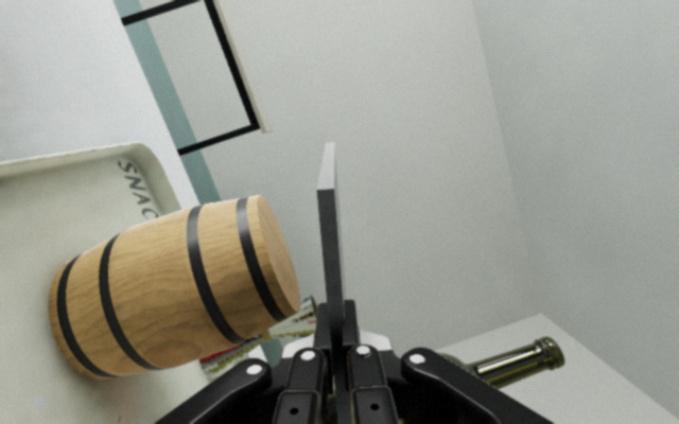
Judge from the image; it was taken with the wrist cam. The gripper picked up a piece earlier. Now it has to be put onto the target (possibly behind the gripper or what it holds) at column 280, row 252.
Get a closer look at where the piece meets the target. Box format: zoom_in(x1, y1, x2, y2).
zoom_in(170, 24, 570, 424)
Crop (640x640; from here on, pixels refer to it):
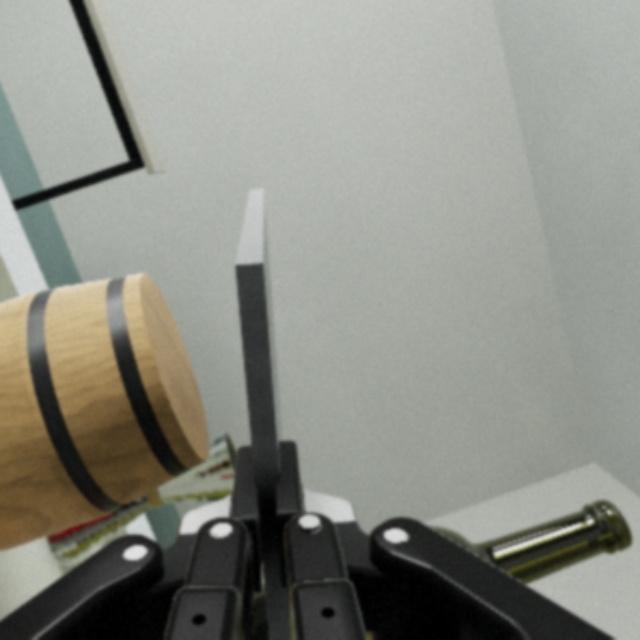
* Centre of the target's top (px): (176, 365)
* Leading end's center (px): (260, 401)
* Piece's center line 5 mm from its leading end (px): (273, 401)
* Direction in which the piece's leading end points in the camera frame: [-1.00, 0.07, 0.01]
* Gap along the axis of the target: 28 mm
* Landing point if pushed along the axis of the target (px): (189, 426)
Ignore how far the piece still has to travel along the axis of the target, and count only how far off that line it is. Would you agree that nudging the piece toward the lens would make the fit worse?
Yes
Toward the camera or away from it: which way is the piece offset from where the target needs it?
Toward
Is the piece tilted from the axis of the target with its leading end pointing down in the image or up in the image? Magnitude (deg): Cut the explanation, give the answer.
Up, 15°
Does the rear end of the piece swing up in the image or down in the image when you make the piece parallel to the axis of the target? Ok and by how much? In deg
Up, 15°
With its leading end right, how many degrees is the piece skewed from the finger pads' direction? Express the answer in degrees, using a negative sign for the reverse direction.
-89
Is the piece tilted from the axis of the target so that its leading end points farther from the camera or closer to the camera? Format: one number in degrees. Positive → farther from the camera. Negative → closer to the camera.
0
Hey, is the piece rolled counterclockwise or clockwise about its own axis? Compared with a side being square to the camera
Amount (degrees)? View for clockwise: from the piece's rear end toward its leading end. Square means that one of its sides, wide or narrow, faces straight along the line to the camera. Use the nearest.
Counterclockwise, 27°
